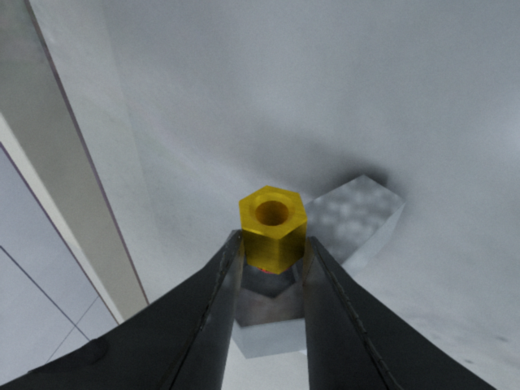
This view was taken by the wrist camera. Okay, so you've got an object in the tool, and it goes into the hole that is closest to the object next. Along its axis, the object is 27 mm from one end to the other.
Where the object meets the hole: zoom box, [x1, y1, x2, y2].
[200, 190, 340, 330]
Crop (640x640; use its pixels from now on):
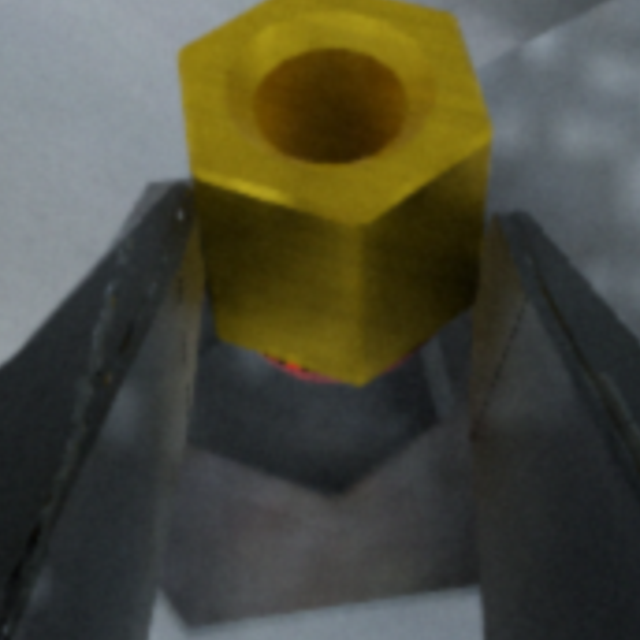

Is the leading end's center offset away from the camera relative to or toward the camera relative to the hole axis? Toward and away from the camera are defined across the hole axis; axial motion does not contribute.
away

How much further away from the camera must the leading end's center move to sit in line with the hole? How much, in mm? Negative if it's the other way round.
-1.9

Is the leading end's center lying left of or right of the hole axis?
right

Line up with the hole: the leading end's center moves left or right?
left

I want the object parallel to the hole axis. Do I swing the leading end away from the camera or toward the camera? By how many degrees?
1° toward

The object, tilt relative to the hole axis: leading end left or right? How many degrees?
1° right

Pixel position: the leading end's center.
[336, 292]

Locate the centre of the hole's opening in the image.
[309, 357]

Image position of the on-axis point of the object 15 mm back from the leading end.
[332, 187]

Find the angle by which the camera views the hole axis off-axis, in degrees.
32

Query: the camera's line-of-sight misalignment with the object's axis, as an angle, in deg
34

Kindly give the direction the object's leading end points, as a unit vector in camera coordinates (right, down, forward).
[0.05, 0.71, 0.71]

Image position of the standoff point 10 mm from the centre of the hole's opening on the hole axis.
[308, 293]

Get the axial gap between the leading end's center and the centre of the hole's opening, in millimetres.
7.3

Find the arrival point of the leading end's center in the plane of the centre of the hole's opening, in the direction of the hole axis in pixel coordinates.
[336, 338]
